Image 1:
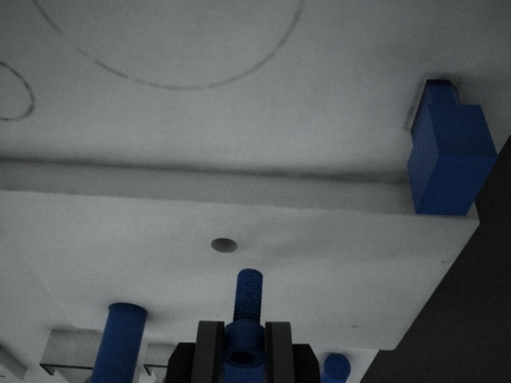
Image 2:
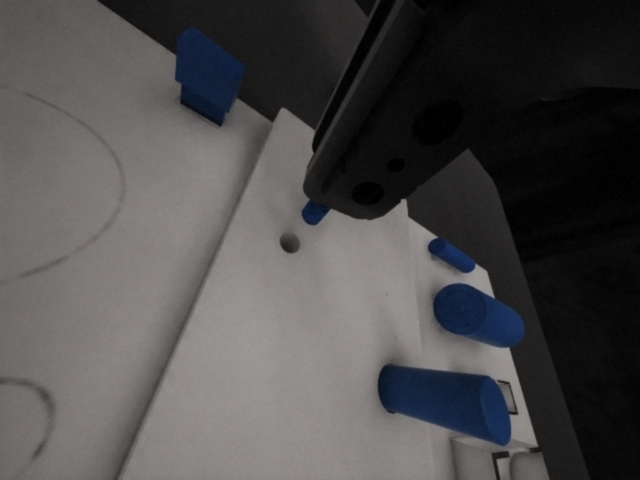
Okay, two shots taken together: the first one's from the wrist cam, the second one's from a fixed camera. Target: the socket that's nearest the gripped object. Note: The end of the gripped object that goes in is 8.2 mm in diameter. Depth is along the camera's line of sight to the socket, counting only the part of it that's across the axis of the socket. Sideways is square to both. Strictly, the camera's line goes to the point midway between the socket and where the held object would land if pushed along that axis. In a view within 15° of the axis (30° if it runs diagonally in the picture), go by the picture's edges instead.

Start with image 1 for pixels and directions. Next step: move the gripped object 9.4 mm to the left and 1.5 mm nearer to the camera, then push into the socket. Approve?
Not yet. Tilt the gripped object's back end 10° further from the camera, pivoting on its leading end. Then make that move, and guide it straight in.
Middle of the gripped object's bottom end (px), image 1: x=250, y=275
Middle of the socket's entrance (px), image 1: x=224, y=245
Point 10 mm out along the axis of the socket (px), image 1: x=221, y=272
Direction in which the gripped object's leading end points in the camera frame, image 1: [0.06, -0.67, 0.74]
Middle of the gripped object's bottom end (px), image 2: x=310, y=216
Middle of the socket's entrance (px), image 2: x=290, y=242
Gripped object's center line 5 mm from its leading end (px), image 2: x=315, y=209
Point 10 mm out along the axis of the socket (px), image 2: x=303, y=233
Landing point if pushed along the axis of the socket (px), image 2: x=299, y=225
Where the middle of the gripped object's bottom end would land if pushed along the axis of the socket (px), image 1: x=252, y=251
